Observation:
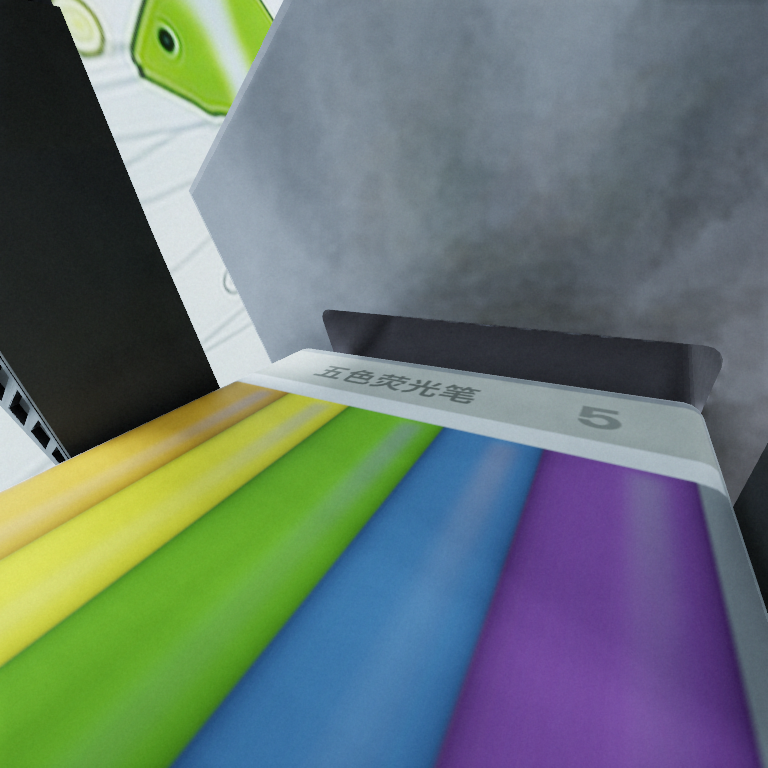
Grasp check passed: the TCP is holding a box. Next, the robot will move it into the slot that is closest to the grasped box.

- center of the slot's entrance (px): [477, 363]
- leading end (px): [456, 401]
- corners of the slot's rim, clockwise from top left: [318, 308], [730, 347], [689, 437], [340, 372]
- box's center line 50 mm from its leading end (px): [296, 590]
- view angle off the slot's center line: 42°
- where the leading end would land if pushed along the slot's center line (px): [476, 361]
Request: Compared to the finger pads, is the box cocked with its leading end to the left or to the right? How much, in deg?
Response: right, 1°
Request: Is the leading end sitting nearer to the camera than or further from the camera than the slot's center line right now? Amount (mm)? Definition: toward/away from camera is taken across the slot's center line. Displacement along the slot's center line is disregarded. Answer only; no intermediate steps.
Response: nearer, 0.6 mm
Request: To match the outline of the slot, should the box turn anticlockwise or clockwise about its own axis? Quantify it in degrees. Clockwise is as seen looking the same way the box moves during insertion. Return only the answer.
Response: clockwise, 1°
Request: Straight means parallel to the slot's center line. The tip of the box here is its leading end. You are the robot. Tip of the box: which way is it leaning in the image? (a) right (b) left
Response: a
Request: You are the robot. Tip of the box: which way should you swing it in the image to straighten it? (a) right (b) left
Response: b
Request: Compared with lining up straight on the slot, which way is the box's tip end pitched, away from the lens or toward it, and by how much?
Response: Away from the lens, 16°
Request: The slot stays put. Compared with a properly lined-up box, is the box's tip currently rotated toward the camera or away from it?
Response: The tip is rotated 16° away from the camera.
